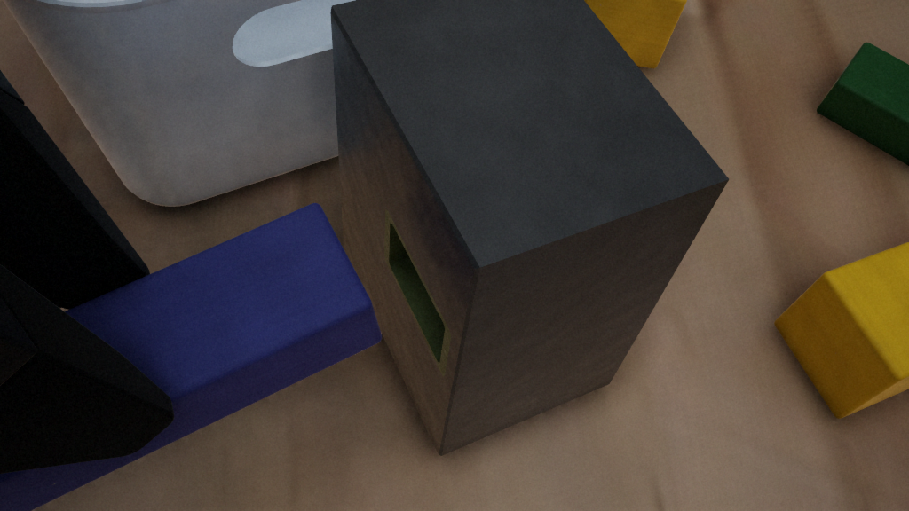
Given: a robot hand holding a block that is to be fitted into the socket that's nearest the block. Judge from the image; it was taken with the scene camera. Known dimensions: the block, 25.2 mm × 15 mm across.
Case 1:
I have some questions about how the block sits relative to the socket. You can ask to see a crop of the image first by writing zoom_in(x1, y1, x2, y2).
zoom_in(120, 10, 590, 480)
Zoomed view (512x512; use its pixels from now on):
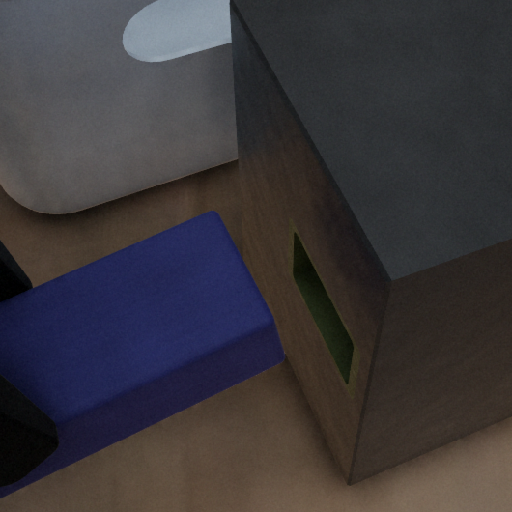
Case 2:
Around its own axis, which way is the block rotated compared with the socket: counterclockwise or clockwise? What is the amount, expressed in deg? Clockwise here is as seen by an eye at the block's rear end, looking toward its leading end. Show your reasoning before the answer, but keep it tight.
Across its leading end, its midline runs from (223, 230) to (282, 341)
Matched to the socket, that would run from (223, 228) to (283, 343)
So it's rolled about 3° counterclockwise
Final answer: Counterclockwise, 3°
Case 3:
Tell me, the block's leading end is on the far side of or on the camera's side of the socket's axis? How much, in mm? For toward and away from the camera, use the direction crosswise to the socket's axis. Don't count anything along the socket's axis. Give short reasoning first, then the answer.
Leading end at (251, 283), socket at (321, 308)
Gap along the axis ≈ 12.2 mm
Pushed straight in, it lands at (318, 261)
Its miss has a component of 12.6 px towards the camera
Scale that way ≈ 1.39 px/mm
Offset = 12.6 / 1.39 = 9.1 mm
Final answer: Camera's side, 9.1 mm
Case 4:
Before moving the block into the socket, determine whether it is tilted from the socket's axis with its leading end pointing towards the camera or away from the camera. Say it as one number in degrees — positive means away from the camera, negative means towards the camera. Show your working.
If it were straight, the block would be seen about 80° from end-on
It's seen about 86° from end-on
Its rear end leans 86 - 80 = 6° away from the camera, so its leading end points towards the camera
Final answer: -6
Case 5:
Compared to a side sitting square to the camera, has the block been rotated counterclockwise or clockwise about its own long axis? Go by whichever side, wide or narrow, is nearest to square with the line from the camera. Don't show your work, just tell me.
Counterclockwise
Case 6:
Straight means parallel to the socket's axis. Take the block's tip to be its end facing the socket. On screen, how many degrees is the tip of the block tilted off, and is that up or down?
6°, up
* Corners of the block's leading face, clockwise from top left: (215, 204), (275, 319), (288, 362), (231, 253)
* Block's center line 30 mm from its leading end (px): (82, 361)
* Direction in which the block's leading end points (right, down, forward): [0.89, -0.42, 0.20]
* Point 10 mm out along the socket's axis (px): (269, 326)
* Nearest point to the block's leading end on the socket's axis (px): (258, 330)
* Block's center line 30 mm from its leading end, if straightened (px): (73, 343)
